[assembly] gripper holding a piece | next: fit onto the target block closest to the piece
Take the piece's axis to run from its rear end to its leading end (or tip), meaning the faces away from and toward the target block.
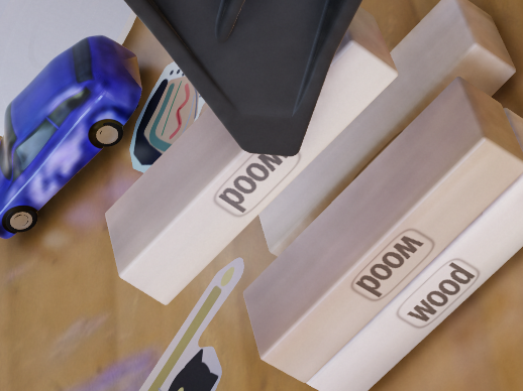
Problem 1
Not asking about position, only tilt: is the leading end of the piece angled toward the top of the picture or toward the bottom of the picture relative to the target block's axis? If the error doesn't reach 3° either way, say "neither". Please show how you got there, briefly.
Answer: Leading end at [270, 162]
10 mm back along its center line: [237, 140]
If it were straight, that would be at [236, 141]
The difference has a component of 1.9 px toward the top of the picture
At about 4.57 px/mm, that's 1.9 / 4.57 = 0.4 mm
Its rear end leans asin(0.4 / 10) = 2° that way, so its leading end points toward the bottom of the picture
=> neither

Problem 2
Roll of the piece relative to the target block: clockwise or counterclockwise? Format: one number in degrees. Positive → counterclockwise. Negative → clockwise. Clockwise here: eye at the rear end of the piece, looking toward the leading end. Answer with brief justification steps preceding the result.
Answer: Across its leading end, its midline runs from [158, 274] to [387, 45]
Matched to the target block, that would run from [157, 271] to [389, 48]
So it's rolled about 2° counterclockwise
=> 2

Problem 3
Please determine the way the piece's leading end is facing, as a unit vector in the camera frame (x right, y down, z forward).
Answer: [0.72, 0.49, 0.49]

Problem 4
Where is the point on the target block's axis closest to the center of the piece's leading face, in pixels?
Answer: [269, 164]

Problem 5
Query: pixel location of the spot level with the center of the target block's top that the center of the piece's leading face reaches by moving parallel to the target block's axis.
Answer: [358, 216]

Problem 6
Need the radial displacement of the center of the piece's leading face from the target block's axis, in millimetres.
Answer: 0.4 mm
